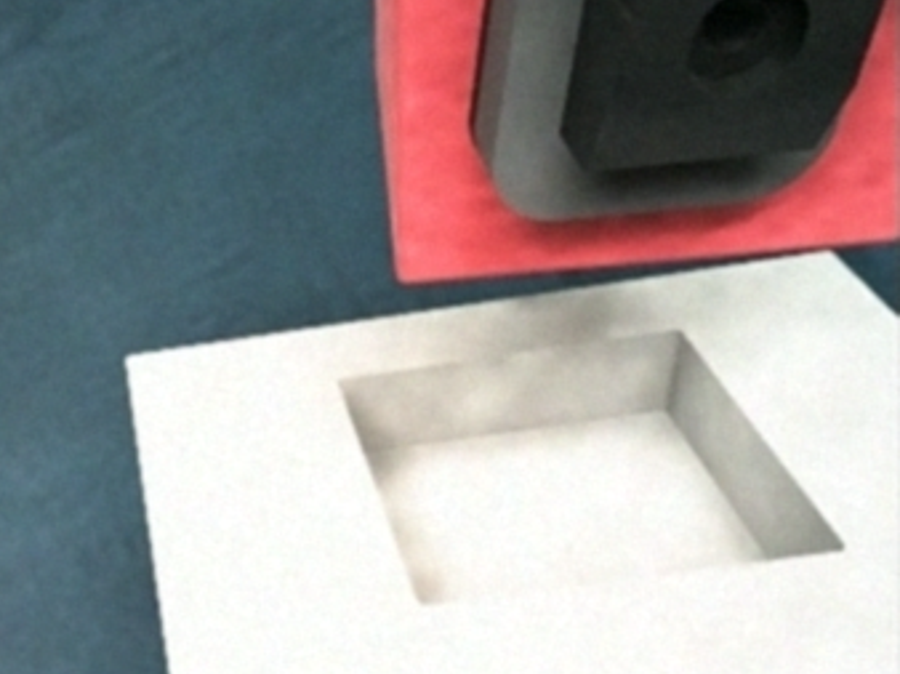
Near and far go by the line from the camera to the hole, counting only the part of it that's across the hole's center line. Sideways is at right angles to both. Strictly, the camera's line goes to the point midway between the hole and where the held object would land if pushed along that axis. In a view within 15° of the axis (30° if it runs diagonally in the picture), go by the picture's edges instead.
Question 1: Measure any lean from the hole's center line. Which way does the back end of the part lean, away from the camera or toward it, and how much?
Toward the camera, 4 degrees.

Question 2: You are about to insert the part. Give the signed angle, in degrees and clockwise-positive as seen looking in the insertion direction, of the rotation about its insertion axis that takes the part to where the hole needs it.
-10°

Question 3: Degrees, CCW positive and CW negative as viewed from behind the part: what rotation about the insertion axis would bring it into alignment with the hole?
10°
